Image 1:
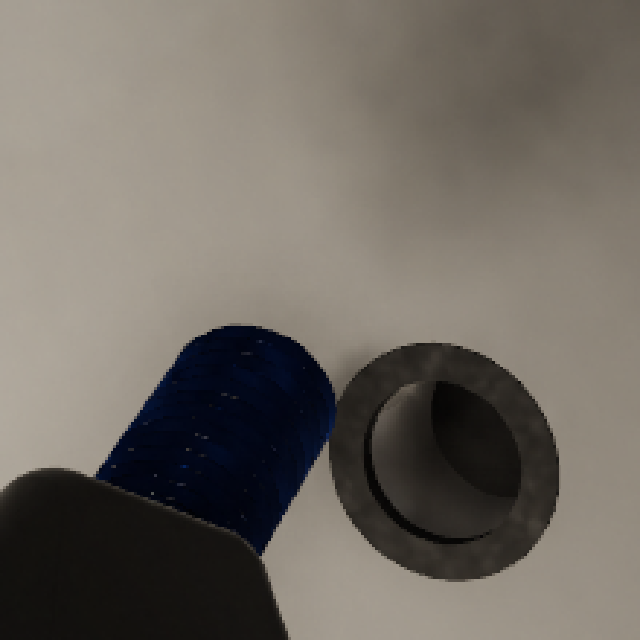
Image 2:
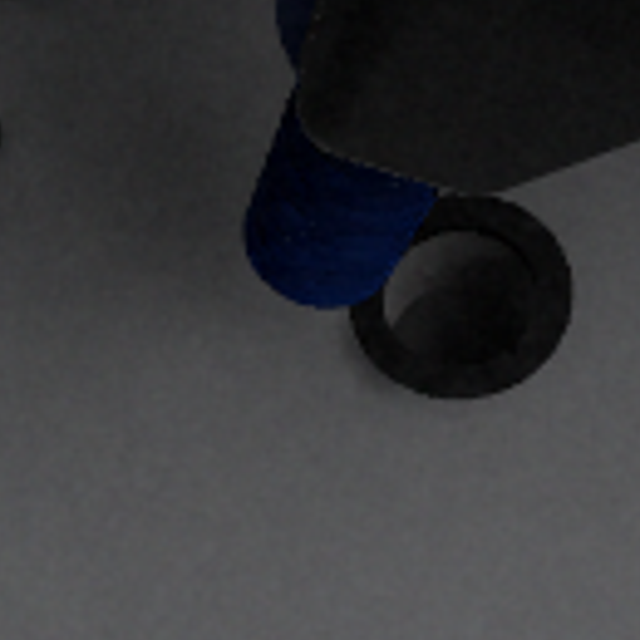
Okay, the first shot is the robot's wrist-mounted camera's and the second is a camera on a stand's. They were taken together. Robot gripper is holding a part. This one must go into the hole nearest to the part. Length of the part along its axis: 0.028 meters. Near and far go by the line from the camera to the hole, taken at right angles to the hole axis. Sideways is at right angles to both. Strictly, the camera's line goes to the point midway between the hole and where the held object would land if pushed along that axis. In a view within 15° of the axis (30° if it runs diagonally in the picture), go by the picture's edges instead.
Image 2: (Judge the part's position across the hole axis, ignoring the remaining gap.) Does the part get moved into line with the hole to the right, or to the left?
right
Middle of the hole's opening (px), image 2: [459, 294]
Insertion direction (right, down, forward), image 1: [0.54, -0.23, 0.81]

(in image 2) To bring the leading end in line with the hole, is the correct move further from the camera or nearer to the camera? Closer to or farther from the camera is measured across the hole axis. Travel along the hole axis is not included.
Further

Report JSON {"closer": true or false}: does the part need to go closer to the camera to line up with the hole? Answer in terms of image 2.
{"closer": false}
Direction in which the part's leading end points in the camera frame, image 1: [0.39, -0.48, 0.79]
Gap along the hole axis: 13 mm
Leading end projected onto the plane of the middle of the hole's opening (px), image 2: [333, 331]
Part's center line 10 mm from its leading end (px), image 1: [186, 502]
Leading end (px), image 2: [318, 242]
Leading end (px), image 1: [254, 396]
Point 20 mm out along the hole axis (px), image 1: [266, 575]
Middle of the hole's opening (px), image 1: [440, 463]

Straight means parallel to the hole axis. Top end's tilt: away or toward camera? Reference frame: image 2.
away

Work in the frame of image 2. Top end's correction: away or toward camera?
toward
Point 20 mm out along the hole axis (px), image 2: [461, 136]

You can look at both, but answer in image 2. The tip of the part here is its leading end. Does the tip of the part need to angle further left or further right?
Further right

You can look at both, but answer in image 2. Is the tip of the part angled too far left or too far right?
Too far left
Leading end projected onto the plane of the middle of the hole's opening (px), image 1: [366, 338]
